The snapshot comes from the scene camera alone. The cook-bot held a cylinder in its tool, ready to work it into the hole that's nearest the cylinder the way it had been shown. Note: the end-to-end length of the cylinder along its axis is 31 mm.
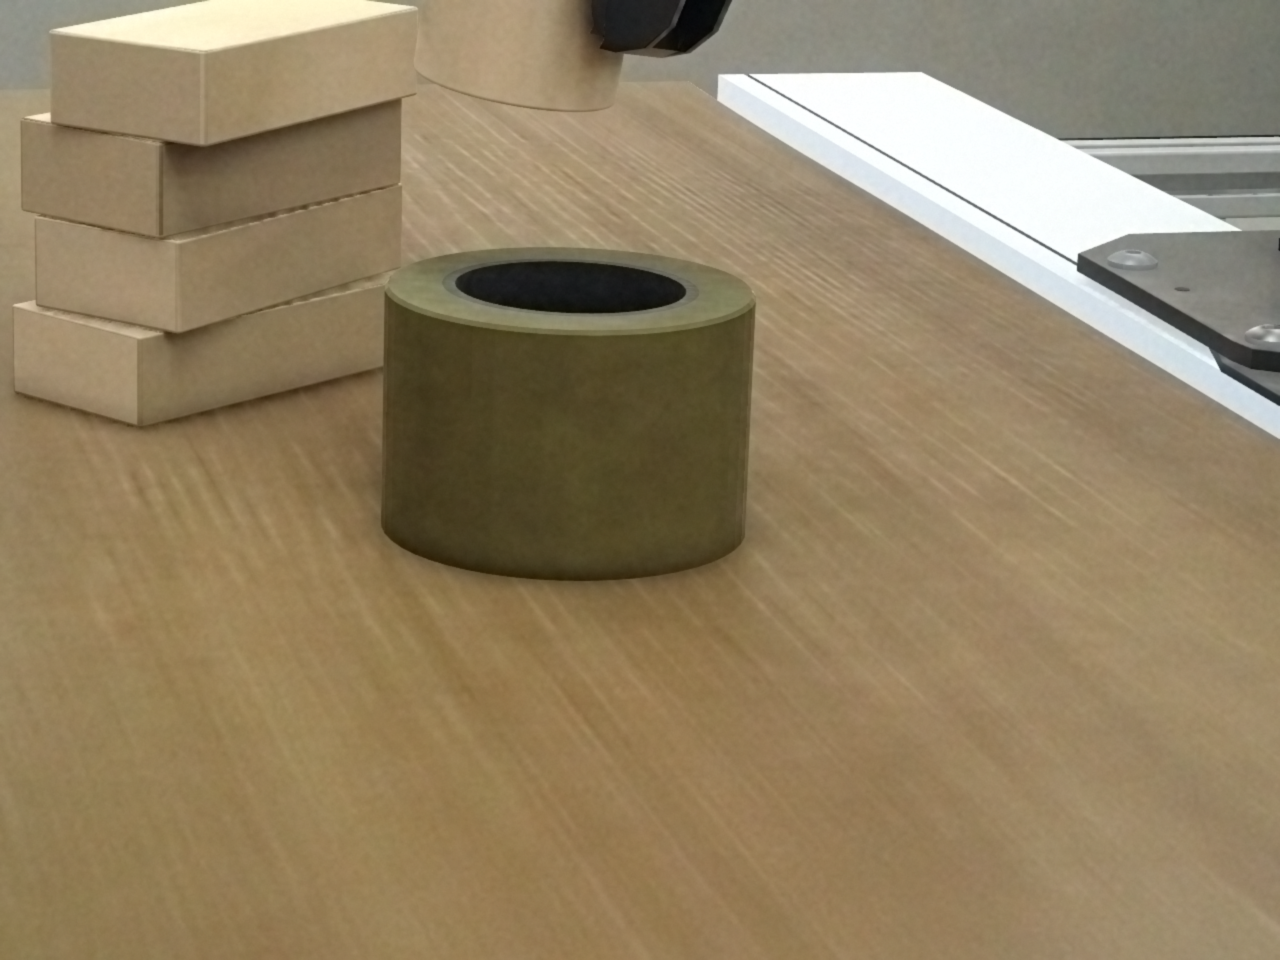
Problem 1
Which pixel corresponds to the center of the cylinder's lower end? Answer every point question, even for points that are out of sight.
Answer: x=514, y=84
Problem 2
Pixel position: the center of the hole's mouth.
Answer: x=570, y=286
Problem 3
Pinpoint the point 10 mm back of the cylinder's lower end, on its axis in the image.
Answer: x=526, y=14
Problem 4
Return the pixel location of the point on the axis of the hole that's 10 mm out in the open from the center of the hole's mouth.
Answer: x=572, y=216
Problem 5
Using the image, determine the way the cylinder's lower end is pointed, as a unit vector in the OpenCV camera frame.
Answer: [-0.17, 0.93, 0.31]
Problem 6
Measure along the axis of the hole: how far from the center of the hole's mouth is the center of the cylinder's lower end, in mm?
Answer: 27.5 mm
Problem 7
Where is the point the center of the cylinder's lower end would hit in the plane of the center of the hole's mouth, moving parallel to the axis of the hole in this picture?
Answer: x=509, y=276
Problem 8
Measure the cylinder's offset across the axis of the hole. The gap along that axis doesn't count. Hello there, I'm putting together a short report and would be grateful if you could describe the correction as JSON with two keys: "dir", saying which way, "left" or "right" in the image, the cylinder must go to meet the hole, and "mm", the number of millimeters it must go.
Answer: {"dir": "right", "mm": 8.7}
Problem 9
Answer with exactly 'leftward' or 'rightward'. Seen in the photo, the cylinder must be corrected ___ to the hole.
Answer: rightward
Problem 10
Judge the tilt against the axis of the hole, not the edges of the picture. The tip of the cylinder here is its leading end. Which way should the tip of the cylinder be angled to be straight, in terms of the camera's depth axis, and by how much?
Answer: Toward the camera, 2.5°
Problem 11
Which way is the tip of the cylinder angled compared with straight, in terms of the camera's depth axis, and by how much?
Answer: Away from the camera, 2.5°
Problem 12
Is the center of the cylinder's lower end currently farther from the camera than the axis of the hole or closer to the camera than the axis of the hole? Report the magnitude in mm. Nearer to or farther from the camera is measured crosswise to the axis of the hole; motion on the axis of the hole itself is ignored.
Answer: 5.4 mm farther
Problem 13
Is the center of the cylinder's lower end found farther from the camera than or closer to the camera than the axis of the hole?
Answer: farther
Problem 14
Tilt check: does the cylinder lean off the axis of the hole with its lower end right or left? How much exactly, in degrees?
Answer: 7.9° left
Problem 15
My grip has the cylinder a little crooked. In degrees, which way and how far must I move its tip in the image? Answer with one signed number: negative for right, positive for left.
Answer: -7.9°
